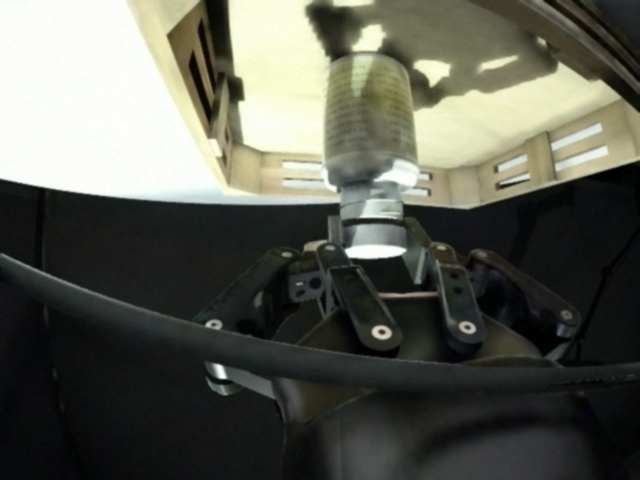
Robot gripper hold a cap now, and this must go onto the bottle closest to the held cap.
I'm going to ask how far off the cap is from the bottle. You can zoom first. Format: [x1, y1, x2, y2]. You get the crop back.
[310, 170, 430, 290]
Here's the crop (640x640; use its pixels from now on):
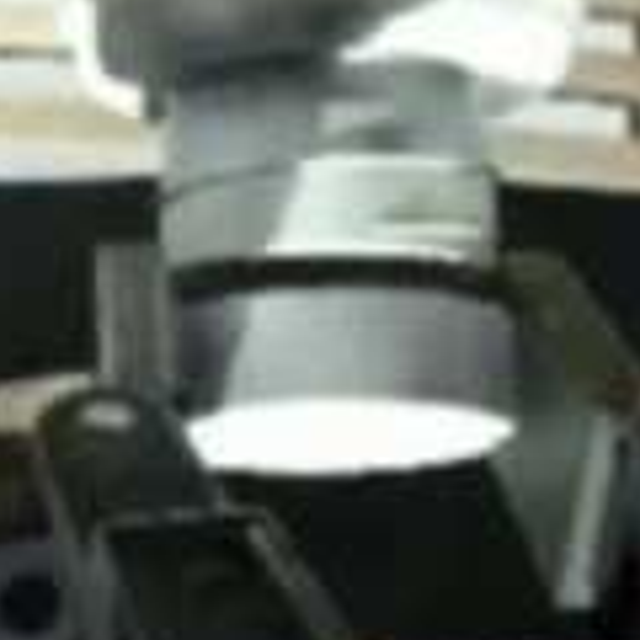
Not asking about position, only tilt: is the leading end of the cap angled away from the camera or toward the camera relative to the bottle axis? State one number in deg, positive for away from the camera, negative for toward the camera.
8
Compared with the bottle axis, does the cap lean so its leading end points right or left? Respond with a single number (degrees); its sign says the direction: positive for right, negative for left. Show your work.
Leading end at (329,336)
10 mm back along its center line: (332,429)
If it were straight, that would be at (330,430)
The difference has a component of 1.7 px right
At about 9.45 px/mm, that's 1.7 / 9.45 = 0.2 mm
Its tail end leans asin(0.2 / 10) = 1° that way, so its leading end points left
Answer: -1
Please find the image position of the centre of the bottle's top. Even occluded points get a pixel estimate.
(329,276)
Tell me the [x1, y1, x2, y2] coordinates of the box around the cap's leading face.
[141, 285, 517, 377]
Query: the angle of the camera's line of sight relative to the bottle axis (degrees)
82°
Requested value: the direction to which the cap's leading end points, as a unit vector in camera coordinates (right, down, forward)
[0.01, -0.98, 0.22]
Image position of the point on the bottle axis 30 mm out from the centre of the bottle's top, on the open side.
(331,566)
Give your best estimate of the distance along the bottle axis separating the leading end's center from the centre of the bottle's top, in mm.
5.8 mm
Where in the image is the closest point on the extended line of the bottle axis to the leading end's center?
(329,332)
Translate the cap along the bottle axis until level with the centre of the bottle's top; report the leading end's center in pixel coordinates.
(328,282)
